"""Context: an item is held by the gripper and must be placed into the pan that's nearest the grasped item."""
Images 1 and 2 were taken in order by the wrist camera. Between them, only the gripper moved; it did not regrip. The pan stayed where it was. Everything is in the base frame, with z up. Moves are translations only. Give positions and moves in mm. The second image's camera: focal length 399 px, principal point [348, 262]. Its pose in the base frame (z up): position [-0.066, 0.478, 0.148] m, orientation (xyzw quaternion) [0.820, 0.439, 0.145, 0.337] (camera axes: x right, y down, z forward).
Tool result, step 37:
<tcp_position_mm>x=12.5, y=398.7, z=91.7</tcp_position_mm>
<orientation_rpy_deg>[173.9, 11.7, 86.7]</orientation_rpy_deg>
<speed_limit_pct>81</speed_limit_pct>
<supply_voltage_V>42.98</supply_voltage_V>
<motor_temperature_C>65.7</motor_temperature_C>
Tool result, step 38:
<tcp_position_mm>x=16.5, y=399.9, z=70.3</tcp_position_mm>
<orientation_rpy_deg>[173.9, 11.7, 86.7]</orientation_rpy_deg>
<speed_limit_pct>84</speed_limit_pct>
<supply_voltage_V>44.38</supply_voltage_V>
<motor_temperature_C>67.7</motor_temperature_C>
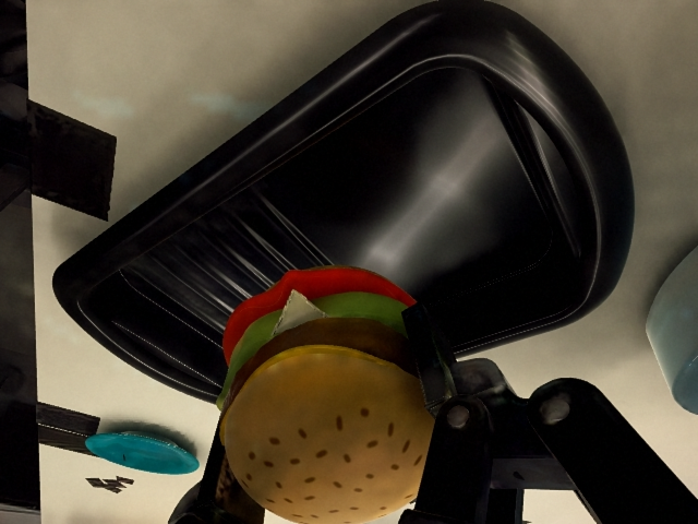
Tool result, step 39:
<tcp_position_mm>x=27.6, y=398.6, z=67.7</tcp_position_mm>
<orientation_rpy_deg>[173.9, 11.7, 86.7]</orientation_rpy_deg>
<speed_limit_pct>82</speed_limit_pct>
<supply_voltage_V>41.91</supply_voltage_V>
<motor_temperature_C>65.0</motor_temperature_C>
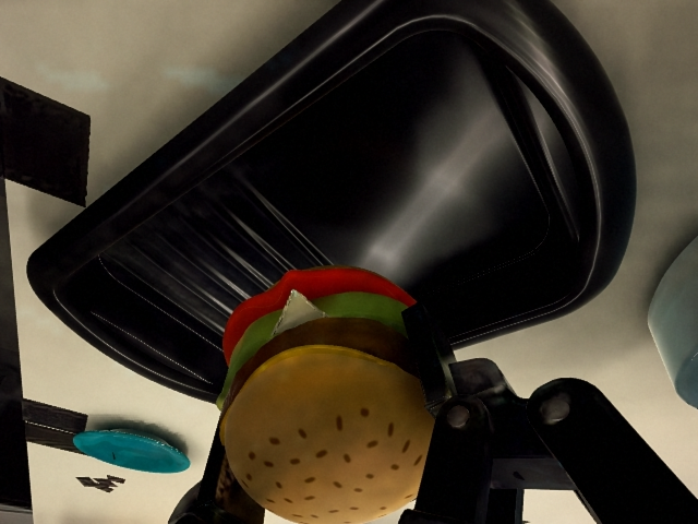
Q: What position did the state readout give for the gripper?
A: x=27.6, y=398.6, z=67.7
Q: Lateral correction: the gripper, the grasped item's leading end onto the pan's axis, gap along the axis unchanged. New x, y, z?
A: x=16.8, y=384.9, z=67.7
